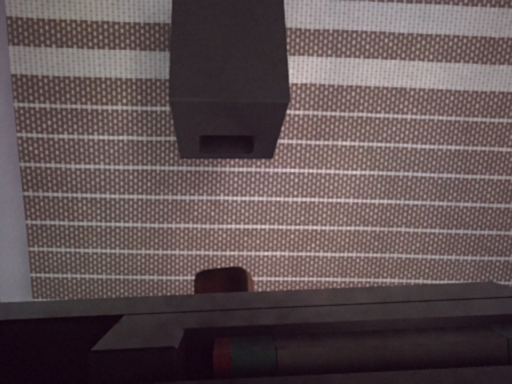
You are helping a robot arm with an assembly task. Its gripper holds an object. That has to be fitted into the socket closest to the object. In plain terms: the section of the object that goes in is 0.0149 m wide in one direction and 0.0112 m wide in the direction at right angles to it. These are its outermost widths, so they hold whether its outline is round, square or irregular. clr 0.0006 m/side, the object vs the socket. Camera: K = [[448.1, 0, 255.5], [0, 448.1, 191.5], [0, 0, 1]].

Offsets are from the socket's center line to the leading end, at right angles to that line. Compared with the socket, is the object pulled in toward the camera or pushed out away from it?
Pushed out
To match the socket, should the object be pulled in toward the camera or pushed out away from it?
Pulled in
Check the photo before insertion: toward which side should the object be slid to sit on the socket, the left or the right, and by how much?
The right, 1.0 mm
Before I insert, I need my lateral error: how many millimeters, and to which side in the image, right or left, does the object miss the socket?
1.0 mm, left
